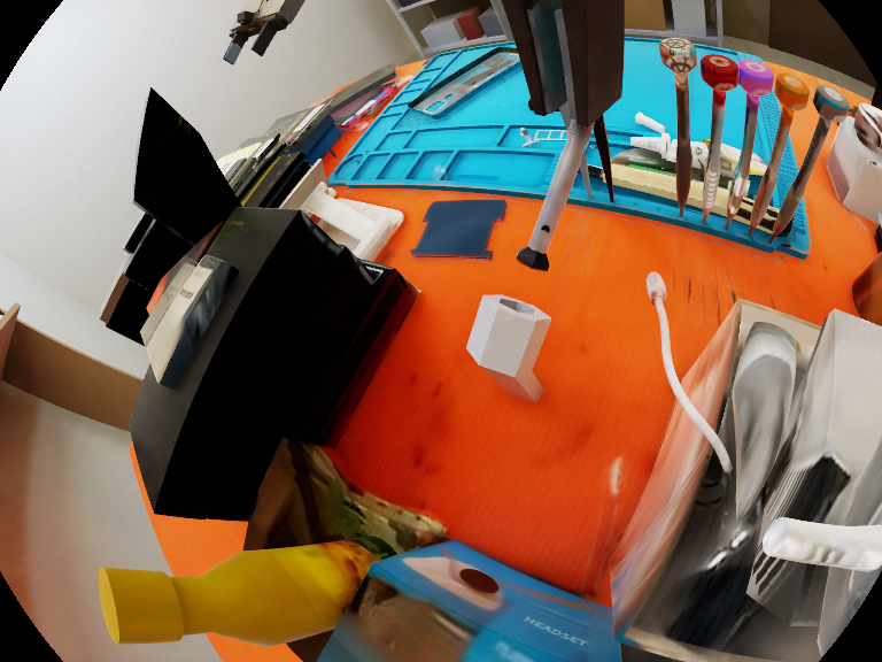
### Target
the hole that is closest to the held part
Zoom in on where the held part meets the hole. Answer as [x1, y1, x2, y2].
[390, 120, 630, 360]
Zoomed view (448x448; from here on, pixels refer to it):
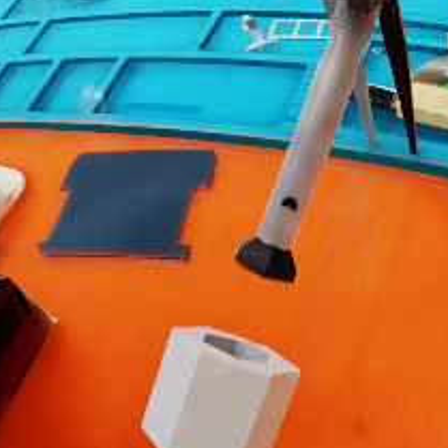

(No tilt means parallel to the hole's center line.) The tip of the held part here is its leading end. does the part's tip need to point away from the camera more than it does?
no

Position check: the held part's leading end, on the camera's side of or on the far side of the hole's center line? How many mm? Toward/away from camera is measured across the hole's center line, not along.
Hard to tell from this view: somewhere between 3 mm to the camera's side and 7 mm to the far side. A closer look or another angle would help.

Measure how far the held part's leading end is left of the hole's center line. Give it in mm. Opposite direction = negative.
0
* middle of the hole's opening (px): (237, 348)
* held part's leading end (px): (262, 271)
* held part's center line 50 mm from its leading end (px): (342, 54)
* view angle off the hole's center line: 78°
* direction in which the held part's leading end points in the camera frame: [-0.27, 0.84, 0.47]
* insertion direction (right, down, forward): [-0.26, 0.90, 0.34]
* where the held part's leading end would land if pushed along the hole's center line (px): (236, 348)
